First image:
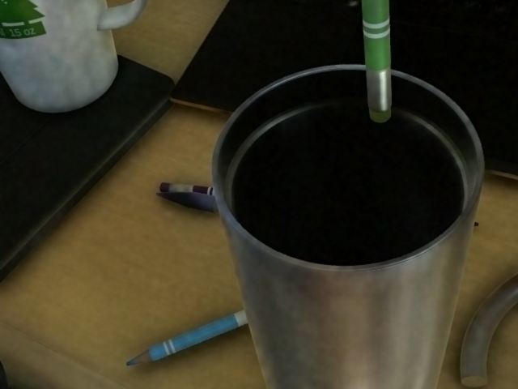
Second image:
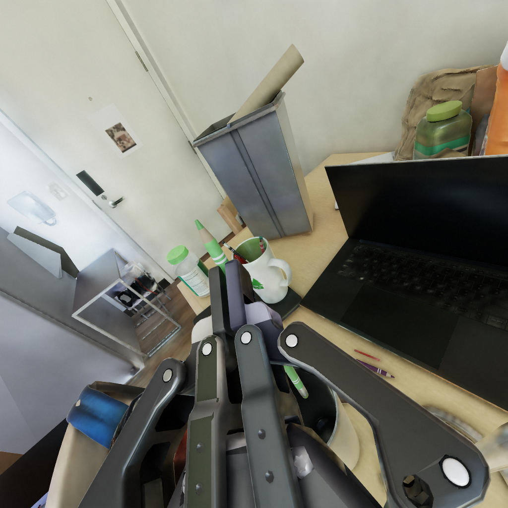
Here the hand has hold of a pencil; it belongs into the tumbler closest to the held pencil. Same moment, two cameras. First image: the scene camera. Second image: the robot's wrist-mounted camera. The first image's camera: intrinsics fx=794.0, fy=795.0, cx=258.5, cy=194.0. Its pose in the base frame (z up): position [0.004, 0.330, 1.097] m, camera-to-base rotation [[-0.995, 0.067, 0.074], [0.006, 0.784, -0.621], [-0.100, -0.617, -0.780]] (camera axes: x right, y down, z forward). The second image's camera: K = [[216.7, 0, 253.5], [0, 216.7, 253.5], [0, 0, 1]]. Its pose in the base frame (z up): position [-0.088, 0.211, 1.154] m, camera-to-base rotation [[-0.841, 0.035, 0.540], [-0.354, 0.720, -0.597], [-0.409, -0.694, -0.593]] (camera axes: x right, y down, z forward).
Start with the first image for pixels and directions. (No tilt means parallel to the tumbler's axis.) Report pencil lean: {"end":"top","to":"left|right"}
{"end":"top","to":"left"}
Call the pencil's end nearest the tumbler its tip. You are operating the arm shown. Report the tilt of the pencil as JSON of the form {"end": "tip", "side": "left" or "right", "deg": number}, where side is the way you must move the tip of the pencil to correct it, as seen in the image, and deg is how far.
{"end": "tip", "side": "left", "deg": 3}
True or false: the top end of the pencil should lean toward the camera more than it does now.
True
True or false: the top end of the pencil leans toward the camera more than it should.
False
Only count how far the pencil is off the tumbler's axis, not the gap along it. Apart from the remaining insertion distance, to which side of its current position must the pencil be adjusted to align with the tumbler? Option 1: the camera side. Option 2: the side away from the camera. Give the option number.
1
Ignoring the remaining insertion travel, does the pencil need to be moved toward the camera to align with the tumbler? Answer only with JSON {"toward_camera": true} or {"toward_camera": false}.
{"toward_camera": true}
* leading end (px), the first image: (380, 117)
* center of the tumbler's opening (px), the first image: (344, 156)
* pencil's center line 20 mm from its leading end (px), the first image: (377, 61)
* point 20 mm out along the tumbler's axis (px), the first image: (343, 108)
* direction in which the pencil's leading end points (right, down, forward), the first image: [0.14, 0.70, 0.70]
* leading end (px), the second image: (305, 395)
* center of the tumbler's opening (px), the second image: (293, 403)
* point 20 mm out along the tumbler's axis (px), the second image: (287, 397)
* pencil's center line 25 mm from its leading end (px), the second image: (297, 382)
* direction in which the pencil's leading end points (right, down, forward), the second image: [0.40, 0.77, 0.50]
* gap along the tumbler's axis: 6.3 mm
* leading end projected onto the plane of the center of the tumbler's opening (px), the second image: (307, 397)
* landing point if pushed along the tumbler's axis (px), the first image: (380, 132)
